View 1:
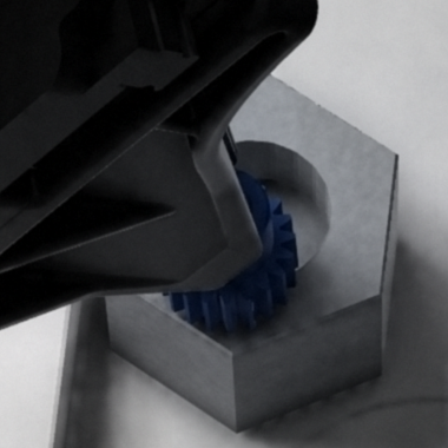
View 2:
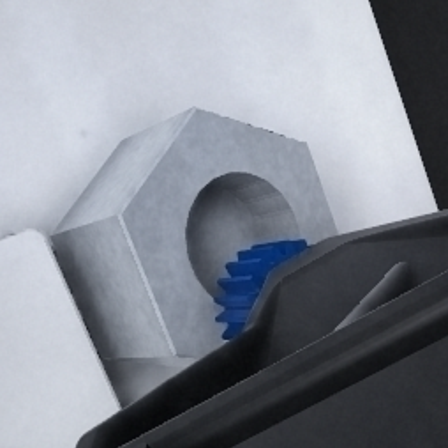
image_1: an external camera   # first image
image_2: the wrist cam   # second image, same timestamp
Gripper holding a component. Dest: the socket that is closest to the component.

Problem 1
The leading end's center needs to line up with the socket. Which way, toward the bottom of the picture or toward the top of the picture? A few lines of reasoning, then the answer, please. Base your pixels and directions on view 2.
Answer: Leading end at (265, 305), socket at (246, 241)
Gap along the axis ≈ 1.9 mm
Pushed straight in, it lands at (259, 305)
Its miss has a component of 65.1 px toward the bottom of the picture
Scale that way ≈ 5.46 px/mm
Offset = 65.1 / 5.46 = 11.9 mm
Answer: up

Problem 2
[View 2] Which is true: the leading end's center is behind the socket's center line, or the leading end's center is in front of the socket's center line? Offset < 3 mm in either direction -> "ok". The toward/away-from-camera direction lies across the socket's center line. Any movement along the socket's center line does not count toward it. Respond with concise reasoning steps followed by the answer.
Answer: View 2: leading end at (265, 305), socket at (246, 241)
View 1: leading end at (228, 269), socket at (250, 211)
Let g be the gap along the axis, d the offset away from view 2's camera, and s the offset downward in view 2
s ≈ 11.9 mm
In view 2 it looks 1.0 mm out along the axis: 0.58 g + 0.81 d - 0.05 s = 1.0
In view 1 it looks -9.1 mm out along the axis: 0.47 g - 0.34 d - 0.82 s = -9.1
Solving: g = 1.9 mm, d = 0.6 mm
Answer: ok

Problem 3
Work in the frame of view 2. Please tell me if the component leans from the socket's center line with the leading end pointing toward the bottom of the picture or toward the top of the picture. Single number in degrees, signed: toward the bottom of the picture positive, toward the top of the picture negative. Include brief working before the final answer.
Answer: Leading end at (265, 305)
10 mm back along its center line: (298, 303)
If it were straight, that would be at (299, 301)
The difference has a component of 1.8 px toward the bottom of the picture
At about 5.77 px/mm, that's 1.8 / 5.77 = 0.3 mm
Its rear end leans asin(0.3 / 10) = 2° that way, so its leading end points toward the top of the picture
Answer: -2

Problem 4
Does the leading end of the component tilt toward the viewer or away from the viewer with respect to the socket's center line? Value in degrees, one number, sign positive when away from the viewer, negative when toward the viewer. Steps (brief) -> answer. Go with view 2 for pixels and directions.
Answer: Leading end at (265, 305)
10 mm back along its center line: (298, 303)
If it were straight, that would be at (299, 301)
The difference has a component of 1.1 px toward the viewer
At about 4.52 px/mm, that's 1.1 / 4.52 = 0.2 mm
Its rear end leans asin(0.2 / 10) = 1° that way, so its leading end points away from the viewer
Answer: 1

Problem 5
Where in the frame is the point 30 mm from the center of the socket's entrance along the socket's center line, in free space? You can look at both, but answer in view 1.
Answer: (246, 120)

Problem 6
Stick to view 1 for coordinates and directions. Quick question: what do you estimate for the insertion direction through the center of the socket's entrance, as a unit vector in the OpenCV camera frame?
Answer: [0.08, 0.44, 0.89]

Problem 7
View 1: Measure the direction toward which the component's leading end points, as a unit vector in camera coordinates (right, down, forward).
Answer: [0.11, 0.42, 0.90]

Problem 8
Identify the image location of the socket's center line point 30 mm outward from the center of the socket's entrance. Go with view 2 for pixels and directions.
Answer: (355, 218)

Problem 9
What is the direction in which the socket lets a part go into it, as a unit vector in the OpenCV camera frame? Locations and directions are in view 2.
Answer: [-0.63, 0.05, 0.77]

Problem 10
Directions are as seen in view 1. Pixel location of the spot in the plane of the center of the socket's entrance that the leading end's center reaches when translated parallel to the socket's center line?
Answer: (228, 275)

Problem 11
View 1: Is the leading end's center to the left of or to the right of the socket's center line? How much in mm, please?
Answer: 4.1 mm left
